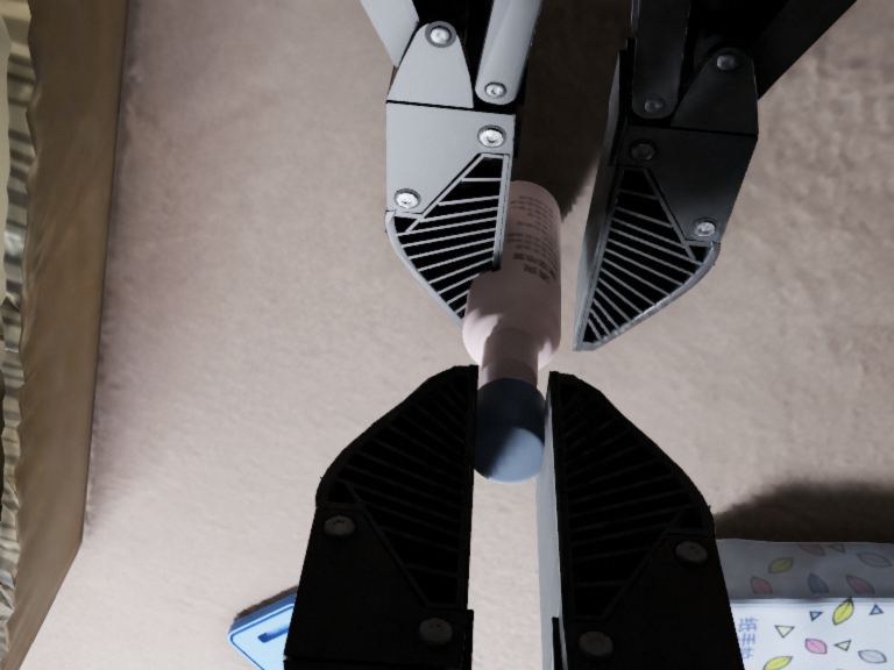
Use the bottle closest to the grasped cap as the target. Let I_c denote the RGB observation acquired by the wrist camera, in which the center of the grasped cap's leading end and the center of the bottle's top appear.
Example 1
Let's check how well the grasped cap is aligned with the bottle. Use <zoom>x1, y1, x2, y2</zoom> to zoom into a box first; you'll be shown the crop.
<zoom>430, 350, 590, 510</zoom>
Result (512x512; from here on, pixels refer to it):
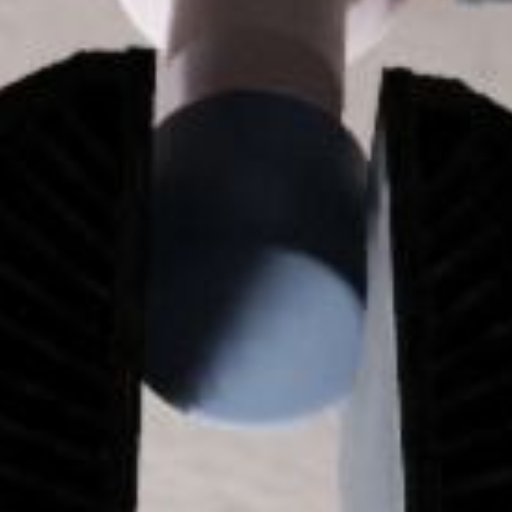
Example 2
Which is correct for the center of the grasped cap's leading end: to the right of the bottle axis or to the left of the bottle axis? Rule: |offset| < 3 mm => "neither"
neither
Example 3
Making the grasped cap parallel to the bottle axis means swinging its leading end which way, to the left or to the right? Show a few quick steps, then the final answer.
Leading end at (250, 181)
10 mm back along its center line: (250, 282)
If it were straight, that would be at (244, 284)
The difference has a component of 5.7 px to the right
At about 16.85 px/mm, that's 5.7 / 16.85 = 0.3 mm
Its rear end leans asin(0.3 / 10) = 2° that way, so its leading end points to the left
Answer: Right
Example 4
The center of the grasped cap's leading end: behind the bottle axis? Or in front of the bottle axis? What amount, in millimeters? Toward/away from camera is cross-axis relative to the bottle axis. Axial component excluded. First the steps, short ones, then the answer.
Leading end at (250, 181), bottle at (251, 103)
Gap along the axis ≈ 2.9 mm
Pushed straight on, it lands at (252, 153)
Its miss has a component of 49.8 px away from the viewer
Scale that way ≈ 13.03 px/mm
Offset = 49.8 / 13.03 = 3.8 mm
Answer: 3.8 mm behind
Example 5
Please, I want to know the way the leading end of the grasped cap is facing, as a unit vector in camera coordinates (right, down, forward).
[0.05, -0.54, 0.84]
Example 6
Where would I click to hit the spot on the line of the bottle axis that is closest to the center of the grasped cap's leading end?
(249, 131)
